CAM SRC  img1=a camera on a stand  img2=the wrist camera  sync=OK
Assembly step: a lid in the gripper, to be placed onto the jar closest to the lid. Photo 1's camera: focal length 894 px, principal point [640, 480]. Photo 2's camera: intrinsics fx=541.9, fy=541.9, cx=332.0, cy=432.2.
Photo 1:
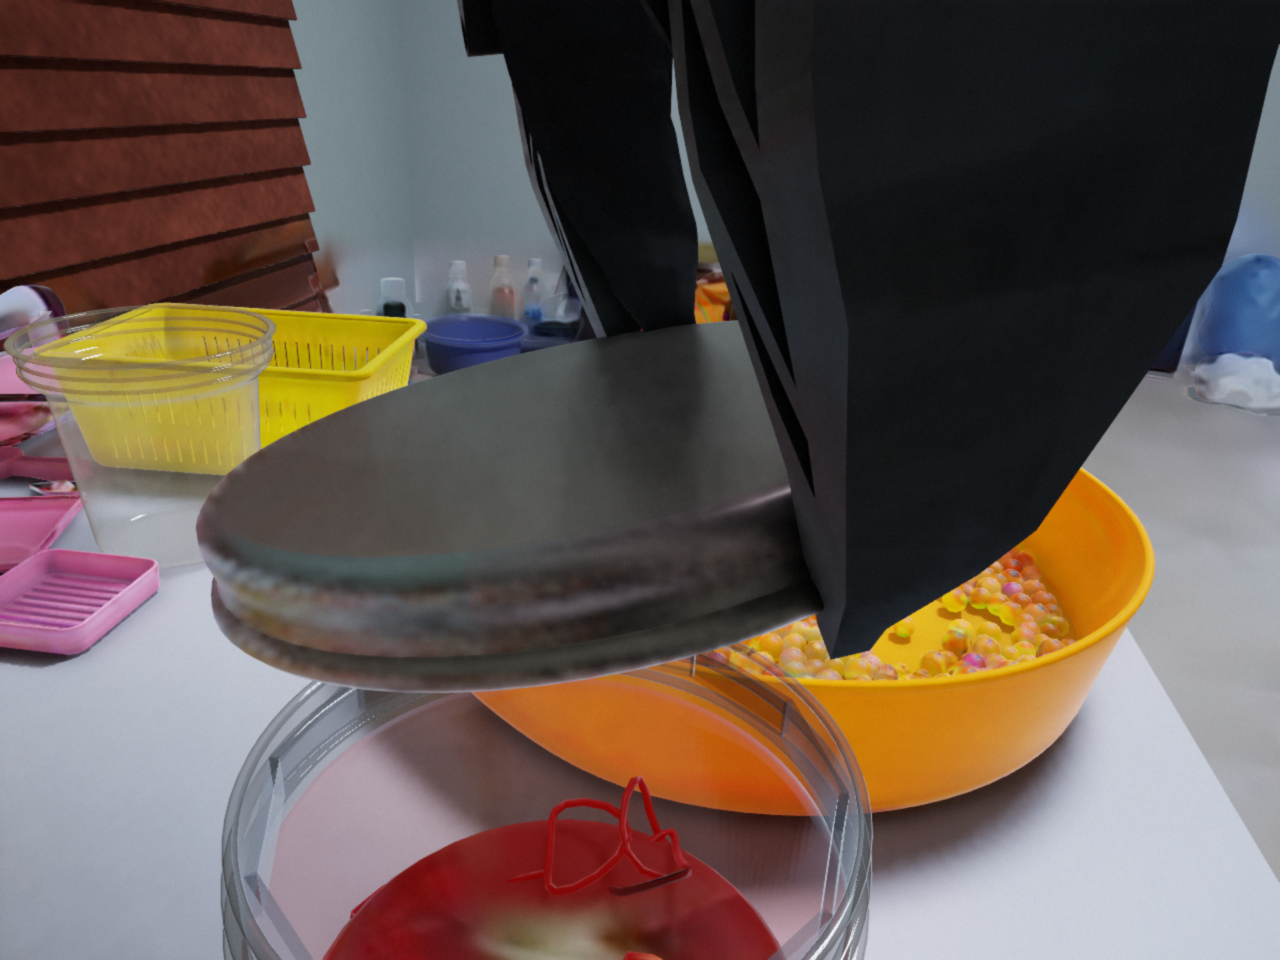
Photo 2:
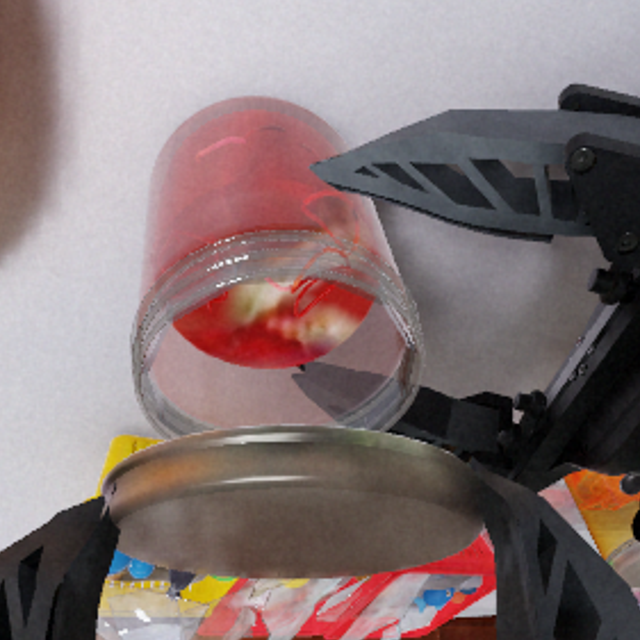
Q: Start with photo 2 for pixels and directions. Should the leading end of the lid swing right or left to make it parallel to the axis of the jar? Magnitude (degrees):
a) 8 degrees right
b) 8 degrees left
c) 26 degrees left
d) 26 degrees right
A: b
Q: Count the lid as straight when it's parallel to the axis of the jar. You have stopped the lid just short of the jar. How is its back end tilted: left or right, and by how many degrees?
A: Left, 8°
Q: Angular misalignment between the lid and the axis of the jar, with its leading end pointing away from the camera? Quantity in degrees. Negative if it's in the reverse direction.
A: -11
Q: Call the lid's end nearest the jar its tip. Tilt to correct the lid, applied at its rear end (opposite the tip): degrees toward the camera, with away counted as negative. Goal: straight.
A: 11°
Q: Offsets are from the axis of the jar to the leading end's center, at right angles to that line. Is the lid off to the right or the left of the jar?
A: It's off to the left.
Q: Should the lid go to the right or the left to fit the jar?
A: It should go to the right.
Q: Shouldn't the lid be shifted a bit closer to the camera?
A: No
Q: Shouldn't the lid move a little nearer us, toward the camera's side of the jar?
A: No
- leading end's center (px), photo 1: [599, 485]
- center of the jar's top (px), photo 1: [558, 762]
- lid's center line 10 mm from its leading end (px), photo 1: [582, 403]
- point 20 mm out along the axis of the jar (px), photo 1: [559, 636]
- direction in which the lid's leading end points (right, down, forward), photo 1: [0.18, 0.93, 0.33]
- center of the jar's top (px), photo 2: [285, 391]
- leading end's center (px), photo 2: [296, 504]
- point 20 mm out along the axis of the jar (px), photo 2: [293, 447]
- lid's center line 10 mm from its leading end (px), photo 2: [296, 546]
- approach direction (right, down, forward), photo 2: [-0.16, -0.79, 0.59]
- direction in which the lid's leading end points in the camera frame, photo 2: [-0.02, -0.90, 0.43]
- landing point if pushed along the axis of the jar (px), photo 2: [279, 381]
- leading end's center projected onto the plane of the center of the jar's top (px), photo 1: [590, 751]
